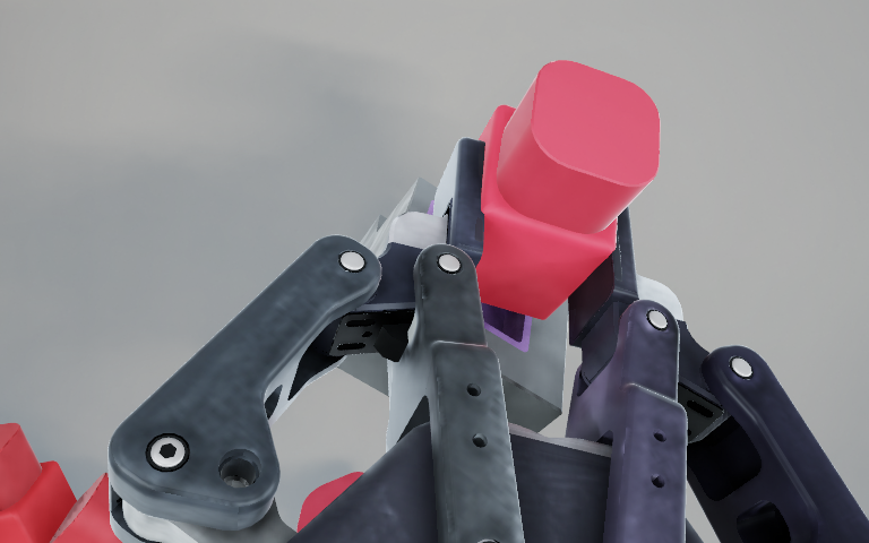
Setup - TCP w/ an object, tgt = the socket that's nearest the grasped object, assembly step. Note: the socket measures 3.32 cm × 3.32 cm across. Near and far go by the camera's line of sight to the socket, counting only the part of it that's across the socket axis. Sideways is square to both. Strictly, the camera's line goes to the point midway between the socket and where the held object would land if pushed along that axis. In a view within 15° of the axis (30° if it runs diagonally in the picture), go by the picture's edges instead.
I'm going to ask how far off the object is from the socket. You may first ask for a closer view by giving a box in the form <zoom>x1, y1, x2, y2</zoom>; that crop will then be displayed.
<zoom>340, 0, 750, 410</zoom>
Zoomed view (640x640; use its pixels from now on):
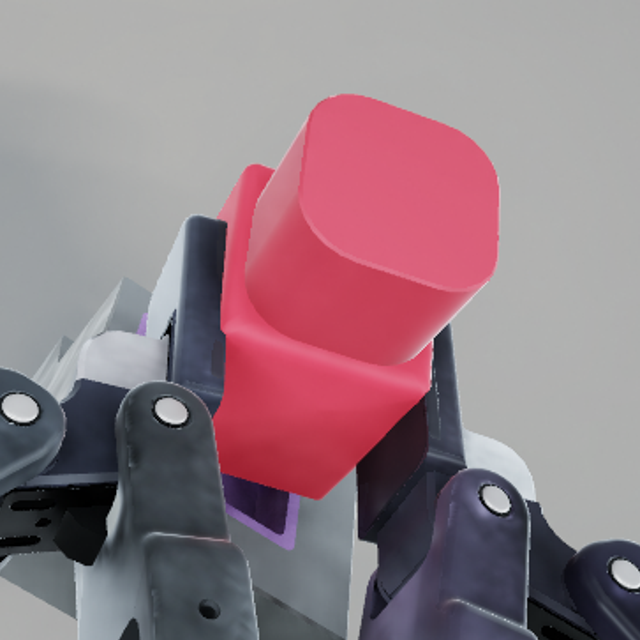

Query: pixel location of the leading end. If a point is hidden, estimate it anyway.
(245,395)

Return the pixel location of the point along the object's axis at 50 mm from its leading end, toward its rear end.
(377,222)

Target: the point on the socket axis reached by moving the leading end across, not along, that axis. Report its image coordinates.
(242,395)

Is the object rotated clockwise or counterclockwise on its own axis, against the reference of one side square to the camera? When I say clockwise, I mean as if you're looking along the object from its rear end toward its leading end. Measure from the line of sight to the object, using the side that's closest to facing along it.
Counterclockwise

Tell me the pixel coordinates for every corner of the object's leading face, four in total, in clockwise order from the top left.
(171,292), (338,345), (323,503), (141,450)

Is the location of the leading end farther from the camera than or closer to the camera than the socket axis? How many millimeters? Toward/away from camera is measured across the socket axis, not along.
Farther, 1 mm

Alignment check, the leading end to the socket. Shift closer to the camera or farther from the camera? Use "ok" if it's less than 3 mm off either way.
ok

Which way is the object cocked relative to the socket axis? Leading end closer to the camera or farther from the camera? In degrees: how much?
Farther, 22°

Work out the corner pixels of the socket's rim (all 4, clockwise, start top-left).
(152,322), (299,417), (283,538), (116,435)

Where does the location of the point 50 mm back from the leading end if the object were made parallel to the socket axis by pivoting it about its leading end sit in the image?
(444,180)

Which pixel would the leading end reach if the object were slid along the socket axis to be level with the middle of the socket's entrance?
(217,425)

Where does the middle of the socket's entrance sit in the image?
(215,425)

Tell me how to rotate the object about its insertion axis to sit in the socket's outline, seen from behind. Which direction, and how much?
Clockwise, 10 degrees

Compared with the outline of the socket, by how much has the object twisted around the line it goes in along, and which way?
Anticlockwise, 10°.

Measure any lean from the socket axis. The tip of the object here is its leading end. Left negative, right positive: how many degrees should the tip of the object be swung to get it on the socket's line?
-3°

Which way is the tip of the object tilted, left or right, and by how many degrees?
Right, 3 degrees

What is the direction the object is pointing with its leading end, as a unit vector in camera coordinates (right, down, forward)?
[-0.29, 0.44, 0.85]
